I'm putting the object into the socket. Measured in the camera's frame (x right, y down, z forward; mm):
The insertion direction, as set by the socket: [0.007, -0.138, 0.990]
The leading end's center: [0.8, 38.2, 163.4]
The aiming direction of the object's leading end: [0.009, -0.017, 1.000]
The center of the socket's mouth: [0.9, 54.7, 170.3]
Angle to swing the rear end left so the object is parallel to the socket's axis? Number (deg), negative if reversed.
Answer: -0.1
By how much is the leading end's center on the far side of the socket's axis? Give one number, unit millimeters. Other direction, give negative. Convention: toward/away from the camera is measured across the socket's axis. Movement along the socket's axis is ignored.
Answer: -17
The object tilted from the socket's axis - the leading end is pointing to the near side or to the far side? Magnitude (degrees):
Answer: far side, 7.0°
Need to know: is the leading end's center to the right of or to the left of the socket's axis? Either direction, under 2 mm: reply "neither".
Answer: neither
